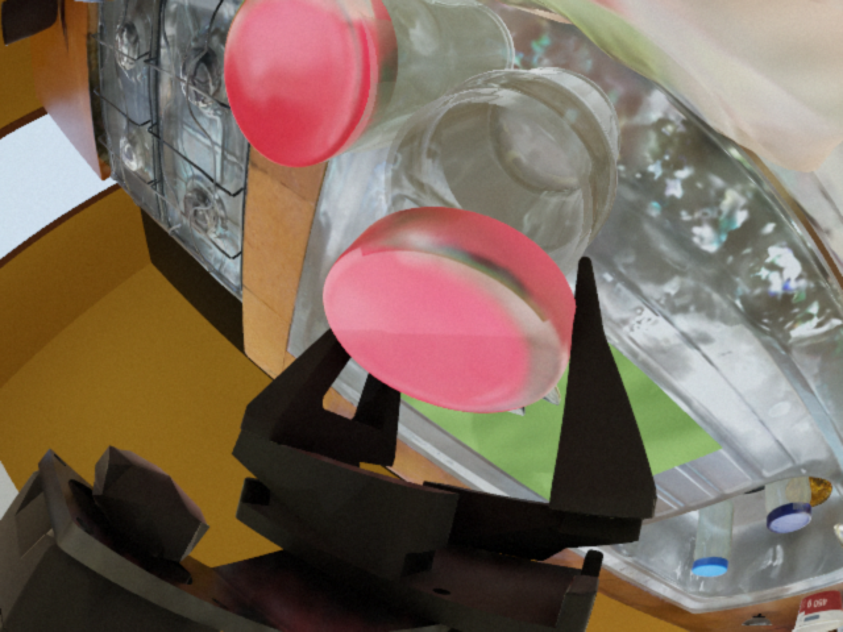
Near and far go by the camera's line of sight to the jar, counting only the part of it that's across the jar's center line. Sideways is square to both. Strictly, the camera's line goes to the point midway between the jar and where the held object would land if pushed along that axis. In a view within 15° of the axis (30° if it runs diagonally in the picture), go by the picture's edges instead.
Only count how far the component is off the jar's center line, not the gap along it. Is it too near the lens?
No
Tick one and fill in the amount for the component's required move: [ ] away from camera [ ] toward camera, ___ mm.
Toward camera, 24.2 mm
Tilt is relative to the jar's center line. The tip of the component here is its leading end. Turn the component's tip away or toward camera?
away
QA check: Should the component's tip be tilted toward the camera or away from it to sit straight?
The tip should be tilted 3° away from the camera.
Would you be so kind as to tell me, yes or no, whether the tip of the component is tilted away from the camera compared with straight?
No
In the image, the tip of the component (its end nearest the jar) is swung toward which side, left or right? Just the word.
left
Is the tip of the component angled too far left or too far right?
Too far left
